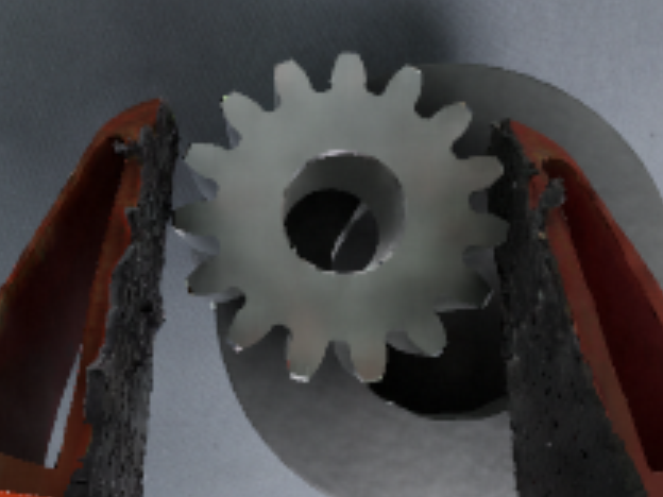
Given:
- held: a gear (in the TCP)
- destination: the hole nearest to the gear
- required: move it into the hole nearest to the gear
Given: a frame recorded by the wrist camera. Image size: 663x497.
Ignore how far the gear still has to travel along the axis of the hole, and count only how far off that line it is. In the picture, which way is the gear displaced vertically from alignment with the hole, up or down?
Up
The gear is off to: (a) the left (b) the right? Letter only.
a
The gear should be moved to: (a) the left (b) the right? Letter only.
b
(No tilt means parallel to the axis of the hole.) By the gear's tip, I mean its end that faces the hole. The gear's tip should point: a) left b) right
b
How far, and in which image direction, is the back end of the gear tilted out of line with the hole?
2.9° to the right
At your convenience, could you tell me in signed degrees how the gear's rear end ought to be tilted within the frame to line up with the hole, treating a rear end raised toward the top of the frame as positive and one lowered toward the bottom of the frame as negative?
+2.8°
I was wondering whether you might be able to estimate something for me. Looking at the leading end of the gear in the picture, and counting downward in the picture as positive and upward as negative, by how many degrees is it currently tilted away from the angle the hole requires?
-2.8°
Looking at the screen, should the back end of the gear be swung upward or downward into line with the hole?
upward
